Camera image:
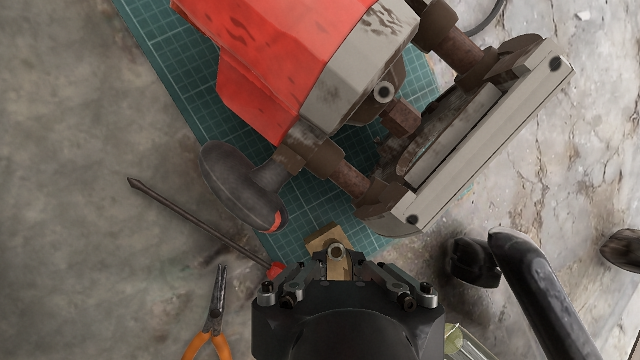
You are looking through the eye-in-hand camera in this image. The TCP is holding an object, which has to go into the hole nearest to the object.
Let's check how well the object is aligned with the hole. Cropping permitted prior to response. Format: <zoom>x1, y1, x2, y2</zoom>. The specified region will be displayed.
<zoom>280, 190, 380, 290</zoom>
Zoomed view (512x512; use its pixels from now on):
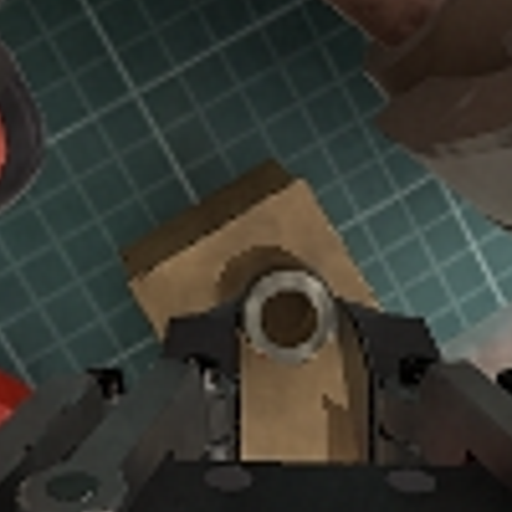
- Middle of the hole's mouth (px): (266, 296)
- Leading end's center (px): (285, 305)
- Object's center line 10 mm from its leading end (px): (288, 315)
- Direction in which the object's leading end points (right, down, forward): [0.02, 0.12, 0.99]
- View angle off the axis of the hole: 5.9 degrees
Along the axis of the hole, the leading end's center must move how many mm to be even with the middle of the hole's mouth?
Hard to tell from nearly end-on: probably 0 to 12 mm. A side view would help.
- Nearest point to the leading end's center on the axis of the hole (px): (268, 299)
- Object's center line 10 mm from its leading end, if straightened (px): (290, 309)
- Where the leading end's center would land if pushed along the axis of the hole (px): (282, 303)
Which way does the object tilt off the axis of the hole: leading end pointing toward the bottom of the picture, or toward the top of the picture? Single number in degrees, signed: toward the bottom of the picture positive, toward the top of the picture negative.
-5.8
